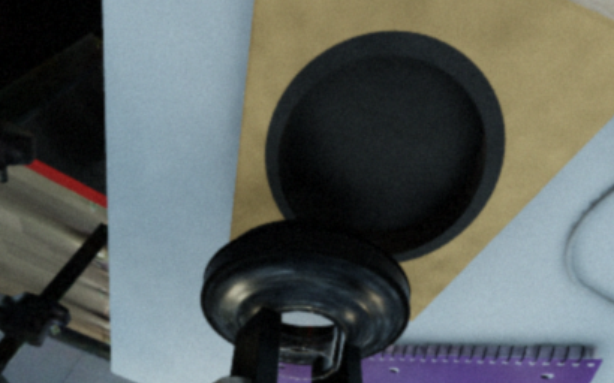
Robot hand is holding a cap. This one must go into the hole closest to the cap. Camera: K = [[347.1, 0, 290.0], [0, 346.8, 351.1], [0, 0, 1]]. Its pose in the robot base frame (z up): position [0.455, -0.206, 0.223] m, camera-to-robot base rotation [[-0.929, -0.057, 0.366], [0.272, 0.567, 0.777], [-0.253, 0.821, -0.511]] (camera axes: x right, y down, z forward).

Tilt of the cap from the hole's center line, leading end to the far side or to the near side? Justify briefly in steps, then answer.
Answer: Leading end at (305, 288)
30 mm back along its center line: (299, 356)
If it were straight, that would be at (286, 350)
The difference has a component of 2.7 px to the far side
At about 1.44 px/mm, that's 2.7 / 1.44 = 1.9 mm
Its rear end leans asin(1.9 / 30) = 4° that way, so its leading end points to the near side
So: Near side
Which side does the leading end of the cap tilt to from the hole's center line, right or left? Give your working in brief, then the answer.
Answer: Leading end at (305, 288)
30 mm back along its center line: (299, 356)
If it were straight, that would be at (286, 350)
The difference has a component of 14.3 px right
At about 2.82 px/mm, that's 14.3 / 2.82 = 5.1 mm
Its rear end leans asin(5.1 / 30) = 10° that way, so its leading end points left
So: Left
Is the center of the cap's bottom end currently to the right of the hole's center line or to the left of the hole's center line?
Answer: Left
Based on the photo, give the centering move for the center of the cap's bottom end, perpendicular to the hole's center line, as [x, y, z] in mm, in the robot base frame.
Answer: [-22.2, -17.4, 0.0]
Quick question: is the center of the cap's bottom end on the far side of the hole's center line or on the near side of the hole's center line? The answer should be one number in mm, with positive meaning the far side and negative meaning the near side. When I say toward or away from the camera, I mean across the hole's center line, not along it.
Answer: 24.5
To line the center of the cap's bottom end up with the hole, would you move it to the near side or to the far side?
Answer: Near side
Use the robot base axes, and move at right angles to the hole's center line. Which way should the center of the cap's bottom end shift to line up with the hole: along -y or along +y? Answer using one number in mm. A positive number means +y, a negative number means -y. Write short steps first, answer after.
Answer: Move right ≈ 13.9 mm, along [-0.93, 0.38, 0.00]
Move to the far side ≈ -24.5 mm, along [0.38, 0.93, 0.00]
y: 13.9 × 0.38 + -24.5 × 0.93 = -17.5 mm
So: -17.5
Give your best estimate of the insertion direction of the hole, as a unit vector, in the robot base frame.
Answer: [0.00, 0.00, -1.00]
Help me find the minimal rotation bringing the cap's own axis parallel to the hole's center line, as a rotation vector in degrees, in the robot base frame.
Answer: [7, 8, 0]
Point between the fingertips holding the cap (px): (298, 339)
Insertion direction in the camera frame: [0.25, -0.82, 0.51]
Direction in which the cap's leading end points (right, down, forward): [0.09, -0.88, 0.46]
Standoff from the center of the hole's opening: 42.7 mm
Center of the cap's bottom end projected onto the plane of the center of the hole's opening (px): (327, 221)
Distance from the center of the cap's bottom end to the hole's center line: 28.2 mm
